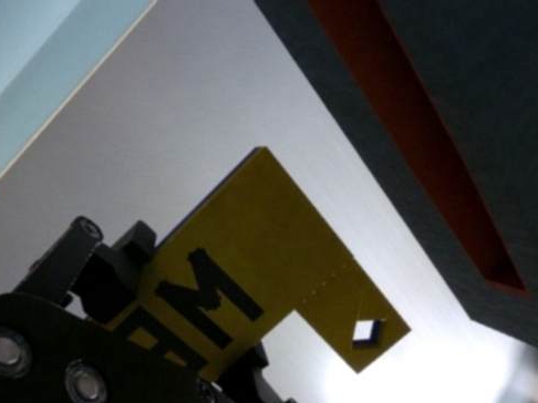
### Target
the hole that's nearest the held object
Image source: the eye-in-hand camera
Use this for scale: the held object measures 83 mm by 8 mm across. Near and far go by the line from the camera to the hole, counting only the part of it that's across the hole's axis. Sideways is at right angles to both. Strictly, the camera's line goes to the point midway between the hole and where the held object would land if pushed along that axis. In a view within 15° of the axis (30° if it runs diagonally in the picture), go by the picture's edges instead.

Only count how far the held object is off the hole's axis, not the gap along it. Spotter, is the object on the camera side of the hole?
No

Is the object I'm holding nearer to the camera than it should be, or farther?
It's farther than it should be.

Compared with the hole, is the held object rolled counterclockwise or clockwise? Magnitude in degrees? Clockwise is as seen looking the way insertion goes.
1° counterclockwise

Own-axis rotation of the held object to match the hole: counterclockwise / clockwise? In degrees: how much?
1° clockwise

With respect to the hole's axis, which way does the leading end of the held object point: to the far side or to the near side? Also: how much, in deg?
4° to the near side

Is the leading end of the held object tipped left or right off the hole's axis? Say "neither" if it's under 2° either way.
right

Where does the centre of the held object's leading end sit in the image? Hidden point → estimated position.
[343, 247]

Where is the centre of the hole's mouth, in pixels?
[428, 155]

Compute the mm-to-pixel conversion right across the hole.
5.2

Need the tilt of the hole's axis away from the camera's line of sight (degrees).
57

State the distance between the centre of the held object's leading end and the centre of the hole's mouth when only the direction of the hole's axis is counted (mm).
15.4

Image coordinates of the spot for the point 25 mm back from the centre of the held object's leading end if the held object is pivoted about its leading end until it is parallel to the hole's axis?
[286, 305]

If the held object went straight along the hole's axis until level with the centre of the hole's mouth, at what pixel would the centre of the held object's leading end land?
[379, 211]
